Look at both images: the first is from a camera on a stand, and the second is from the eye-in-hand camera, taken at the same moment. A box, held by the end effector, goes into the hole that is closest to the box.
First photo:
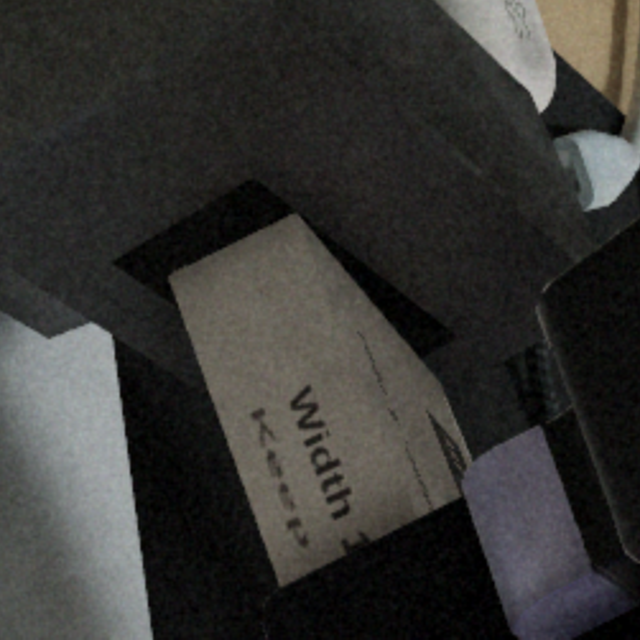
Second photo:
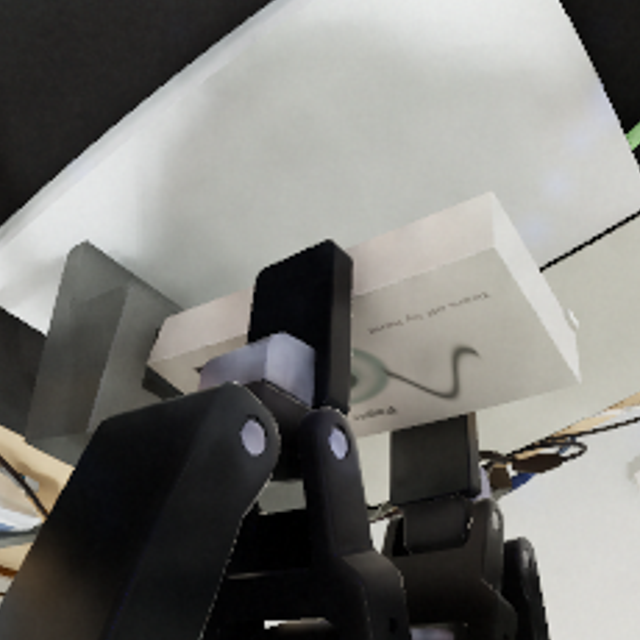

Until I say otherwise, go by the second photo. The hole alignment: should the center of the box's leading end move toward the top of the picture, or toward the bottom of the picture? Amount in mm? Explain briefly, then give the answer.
Leading end at [217, 391], hole at [217, 397]
Gap along the axis ≈ 2.7 mm
Pushed straight in, it lands at [210, 392]
Its miss has a component of 6.5 px toward the top of the picture
Scale that way ≈ 3.53 px/mm
Offset = 6.5 / 3.53 = 1.8 mm
=> Down, 1.8 mm
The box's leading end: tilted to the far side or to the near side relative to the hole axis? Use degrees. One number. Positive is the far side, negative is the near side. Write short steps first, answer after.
Leading end at [217, 391]
50 mm back along its center line: [369, 350]
If it were straight, that would be at [369, 351]
The difference has a component of 0.4 px to the near side
At about 2.1 px/mm, that's 0.4 / 2.1 = 0.2 mm
Its tail end leans asin(0.2 / 50) = 0° that way
=> 0
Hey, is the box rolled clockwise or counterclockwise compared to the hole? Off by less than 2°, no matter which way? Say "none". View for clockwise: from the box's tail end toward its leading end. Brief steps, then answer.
Across its leading end, its midline runs from [209, 414] to [224, 368]
Matched to the hole, that would run from [212, 416] to [222, 366]
So it's rolled about 7° clockwise
=> Clockwise
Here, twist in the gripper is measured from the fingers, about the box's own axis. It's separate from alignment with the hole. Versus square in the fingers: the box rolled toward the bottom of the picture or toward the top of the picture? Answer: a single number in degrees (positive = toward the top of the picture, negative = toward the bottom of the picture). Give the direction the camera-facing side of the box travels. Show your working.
Across its leading end, its midline runs from [209, 414] to [224, 368]
Square in the fingers, that would run from [212, 416] to [222, 366]
So it's rolled about 7° toward the top of the picture
=> 7
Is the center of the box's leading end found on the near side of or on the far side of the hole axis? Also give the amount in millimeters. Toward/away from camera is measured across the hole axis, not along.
Near side, 2.2 mm
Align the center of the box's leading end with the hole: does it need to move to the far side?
Yes
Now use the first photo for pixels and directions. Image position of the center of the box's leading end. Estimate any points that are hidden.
[310, 330]
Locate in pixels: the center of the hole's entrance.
[293, 301]
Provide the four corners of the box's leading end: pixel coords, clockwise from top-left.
[166, 274], [295, 209], [440, 380], [324, 437]
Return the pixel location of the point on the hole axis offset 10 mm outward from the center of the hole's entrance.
[321, 373]
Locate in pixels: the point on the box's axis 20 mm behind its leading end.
[366, 476]
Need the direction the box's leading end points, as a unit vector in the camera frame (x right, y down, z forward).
[-0.33, -0.78, 0.53]
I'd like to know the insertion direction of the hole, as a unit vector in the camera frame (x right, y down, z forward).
[-0.32, -0.78, 0.54]
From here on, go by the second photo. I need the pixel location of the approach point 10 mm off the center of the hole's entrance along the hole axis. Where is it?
[243, 391]
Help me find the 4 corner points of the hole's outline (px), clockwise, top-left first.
[157, 326], [279, 404], [272, 459], [141, 387]
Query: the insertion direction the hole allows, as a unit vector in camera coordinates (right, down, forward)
[-0.81, 0.36, 0.46]
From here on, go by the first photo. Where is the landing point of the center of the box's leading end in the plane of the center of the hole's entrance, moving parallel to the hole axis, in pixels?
[303, 311]
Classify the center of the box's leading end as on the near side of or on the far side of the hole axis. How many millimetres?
Far side, 2.8 mm
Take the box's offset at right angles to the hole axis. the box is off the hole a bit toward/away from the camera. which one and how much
away, 2.8 mm
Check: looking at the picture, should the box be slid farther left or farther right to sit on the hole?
Farther left
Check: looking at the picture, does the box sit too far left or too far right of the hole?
Too far right
